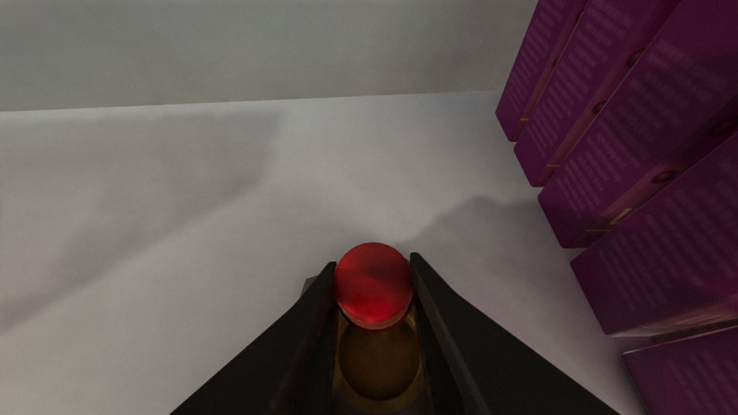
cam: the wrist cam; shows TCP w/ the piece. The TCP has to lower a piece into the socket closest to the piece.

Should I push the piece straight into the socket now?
No. Swing the piece's top 7.3° toward the top of the picture, pivoting on its bottom. Move the piece 1.2 mm to the right and 20.1 mm toward the bottom of the picture. Then guide it straight in.
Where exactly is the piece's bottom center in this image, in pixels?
(374, 291)
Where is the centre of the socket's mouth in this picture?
(378, 346)
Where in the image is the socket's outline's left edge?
(334, 346)
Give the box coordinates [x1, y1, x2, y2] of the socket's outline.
[334, 301, 423, 400]
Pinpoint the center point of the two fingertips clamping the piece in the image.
(373, 267)
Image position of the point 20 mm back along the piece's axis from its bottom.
(373, 279)
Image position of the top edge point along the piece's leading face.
(374, 255)
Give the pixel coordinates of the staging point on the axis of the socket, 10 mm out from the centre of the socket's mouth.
(378, 341)
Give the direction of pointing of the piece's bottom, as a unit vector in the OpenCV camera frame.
[0.04, 0.49, 0.87]
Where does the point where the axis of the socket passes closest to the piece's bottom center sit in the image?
(378, 342)
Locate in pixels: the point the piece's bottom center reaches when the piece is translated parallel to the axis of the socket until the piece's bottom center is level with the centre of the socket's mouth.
(375, 297)
